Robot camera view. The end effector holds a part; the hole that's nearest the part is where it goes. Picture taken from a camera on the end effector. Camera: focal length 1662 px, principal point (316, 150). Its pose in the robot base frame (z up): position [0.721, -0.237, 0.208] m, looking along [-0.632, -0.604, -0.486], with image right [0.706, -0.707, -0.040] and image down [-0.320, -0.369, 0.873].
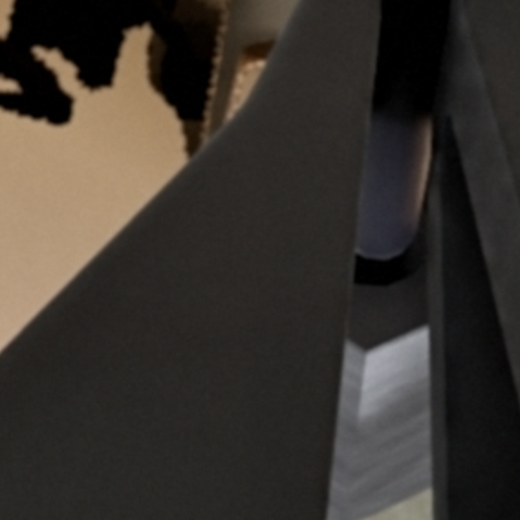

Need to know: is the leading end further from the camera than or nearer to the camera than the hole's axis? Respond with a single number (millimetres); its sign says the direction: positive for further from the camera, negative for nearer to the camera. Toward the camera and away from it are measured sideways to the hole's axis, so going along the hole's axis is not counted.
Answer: -1.8
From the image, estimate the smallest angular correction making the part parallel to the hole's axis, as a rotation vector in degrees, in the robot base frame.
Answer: [5, -6, 1]
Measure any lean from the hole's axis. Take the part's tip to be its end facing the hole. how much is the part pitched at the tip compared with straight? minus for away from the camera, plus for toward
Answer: +8.0°
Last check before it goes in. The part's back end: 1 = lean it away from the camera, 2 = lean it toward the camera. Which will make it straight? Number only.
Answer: 2
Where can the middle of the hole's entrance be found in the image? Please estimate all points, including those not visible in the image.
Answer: (374, 233)
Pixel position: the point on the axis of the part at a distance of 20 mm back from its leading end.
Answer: (395, 102)
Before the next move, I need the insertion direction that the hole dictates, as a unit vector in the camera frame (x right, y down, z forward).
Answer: [-0.03, 0.49, 0.87]
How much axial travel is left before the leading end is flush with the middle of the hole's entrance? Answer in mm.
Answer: 3.7 mm
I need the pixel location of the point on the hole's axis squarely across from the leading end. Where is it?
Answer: (376, 216)
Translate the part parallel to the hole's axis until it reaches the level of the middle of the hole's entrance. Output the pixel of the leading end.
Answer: (374, 250)
